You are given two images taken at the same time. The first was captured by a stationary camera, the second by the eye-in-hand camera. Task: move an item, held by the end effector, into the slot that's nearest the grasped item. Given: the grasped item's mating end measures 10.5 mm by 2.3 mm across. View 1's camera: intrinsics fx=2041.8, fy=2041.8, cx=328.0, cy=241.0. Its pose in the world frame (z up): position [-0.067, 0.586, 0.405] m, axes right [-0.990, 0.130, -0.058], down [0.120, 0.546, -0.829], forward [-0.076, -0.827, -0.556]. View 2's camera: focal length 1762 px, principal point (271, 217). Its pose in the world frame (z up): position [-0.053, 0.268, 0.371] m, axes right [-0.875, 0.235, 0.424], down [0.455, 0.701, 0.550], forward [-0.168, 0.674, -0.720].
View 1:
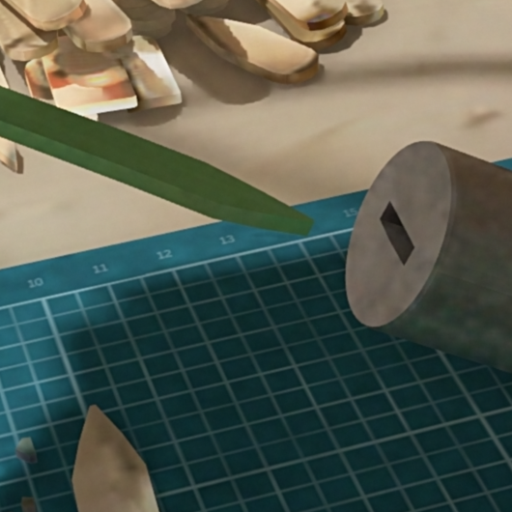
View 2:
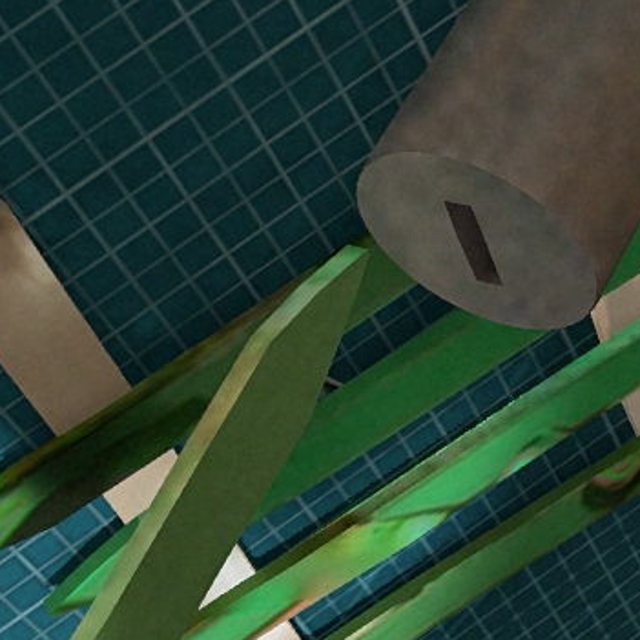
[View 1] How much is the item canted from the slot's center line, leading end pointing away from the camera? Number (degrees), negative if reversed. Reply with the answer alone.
-1
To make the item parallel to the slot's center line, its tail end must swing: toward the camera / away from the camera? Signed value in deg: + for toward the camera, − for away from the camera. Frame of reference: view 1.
+1
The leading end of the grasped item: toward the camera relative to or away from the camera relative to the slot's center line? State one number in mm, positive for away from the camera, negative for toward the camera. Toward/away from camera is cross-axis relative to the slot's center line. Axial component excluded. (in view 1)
+8.0
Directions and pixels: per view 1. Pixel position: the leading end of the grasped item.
(310, 227)
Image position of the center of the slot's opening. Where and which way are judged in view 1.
(396, 233)
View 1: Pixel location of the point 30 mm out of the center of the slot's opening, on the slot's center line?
(179, 158)
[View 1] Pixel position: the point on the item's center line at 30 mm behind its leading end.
(93, 147)
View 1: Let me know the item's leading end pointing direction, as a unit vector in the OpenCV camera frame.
[0.85, 0.31, 0.42]
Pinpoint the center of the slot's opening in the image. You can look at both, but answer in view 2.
(473, 244)
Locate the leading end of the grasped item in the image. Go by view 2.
(359, 249)
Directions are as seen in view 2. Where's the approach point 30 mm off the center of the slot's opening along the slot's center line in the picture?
(311, 519)
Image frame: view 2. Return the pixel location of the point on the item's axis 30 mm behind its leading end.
(183, 530)
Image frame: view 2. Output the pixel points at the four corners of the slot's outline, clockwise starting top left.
(442, 199), (471, 206), (503, 286), (475, 280)
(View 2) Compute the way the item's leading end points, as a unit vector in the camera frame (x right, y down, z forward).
[0.49, -0.73, 0.49]
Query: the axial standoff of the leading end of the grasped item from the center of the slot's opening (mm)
7.5 mm
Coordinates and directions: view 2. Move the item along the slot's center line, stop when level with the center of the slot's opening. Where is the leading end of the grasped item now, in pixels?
(398, 186)
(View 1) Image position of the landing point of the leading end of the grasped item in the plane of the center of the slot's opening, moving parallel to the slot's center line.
(361, 244)
